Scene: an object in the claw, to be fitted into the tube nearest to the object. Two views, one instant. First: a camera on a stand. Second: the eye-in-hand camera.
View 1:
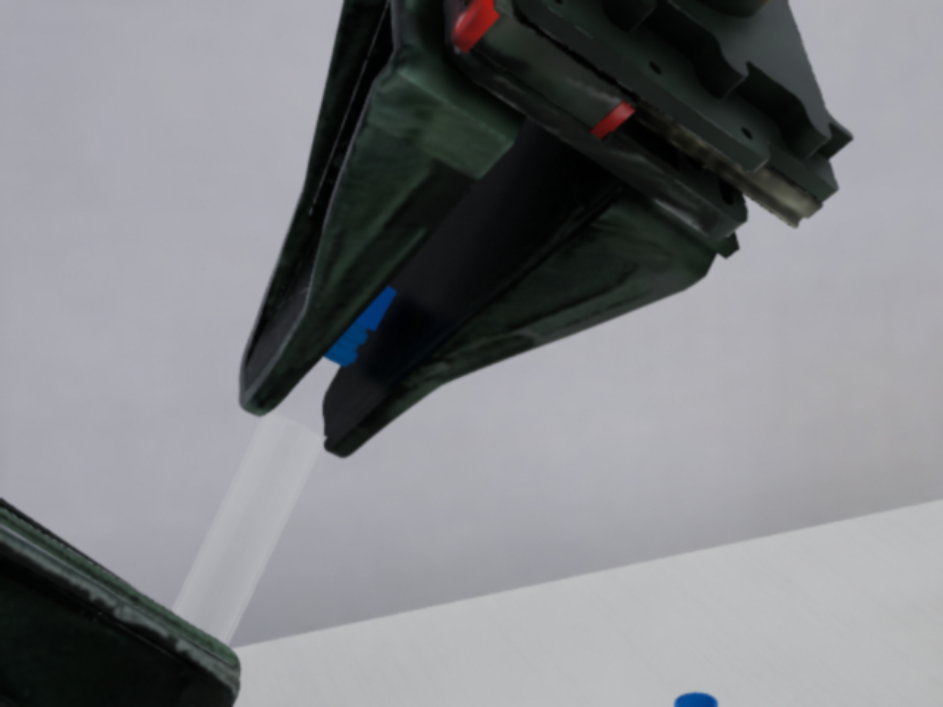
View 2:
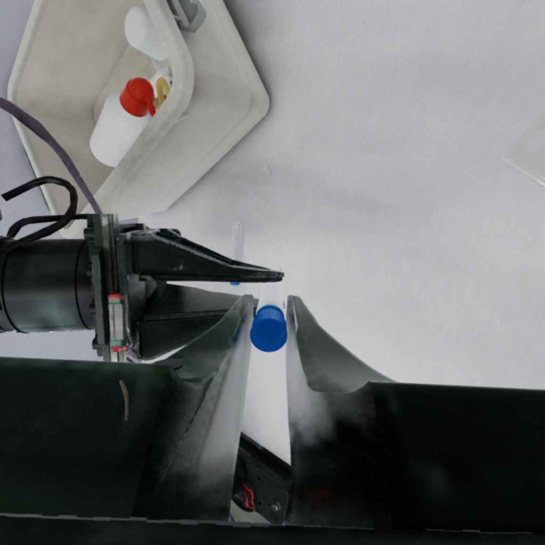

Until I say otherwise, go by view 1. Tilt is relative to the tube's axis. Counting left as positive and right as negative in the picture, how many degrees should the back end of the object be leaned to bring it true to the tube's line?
3°
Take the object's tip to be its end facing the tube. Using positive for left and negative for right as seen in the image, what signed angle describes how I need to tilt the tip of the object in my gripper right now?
-3°
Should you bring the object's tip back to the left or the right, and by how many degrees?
The right, 3°
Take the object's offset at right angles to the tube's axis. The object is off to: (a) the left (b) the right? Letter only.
a
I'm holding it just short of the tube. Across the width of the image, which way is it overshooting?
To the left.
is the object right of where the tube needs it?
no
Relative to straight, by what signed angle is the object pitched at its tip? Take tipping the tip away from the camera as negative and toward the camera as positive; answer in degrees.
-7°
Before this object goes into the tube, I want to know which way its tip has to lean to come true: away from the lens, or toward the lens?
Toward the lens
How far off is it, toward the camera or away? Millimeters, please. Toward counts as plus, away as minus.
-2 mm
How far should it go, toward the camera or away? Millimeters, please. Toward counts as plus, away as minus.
+2 mm
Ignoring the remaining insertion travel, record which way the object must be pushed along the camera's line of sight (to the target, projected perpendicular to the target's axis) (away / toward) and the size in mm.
Toward, 2 mm
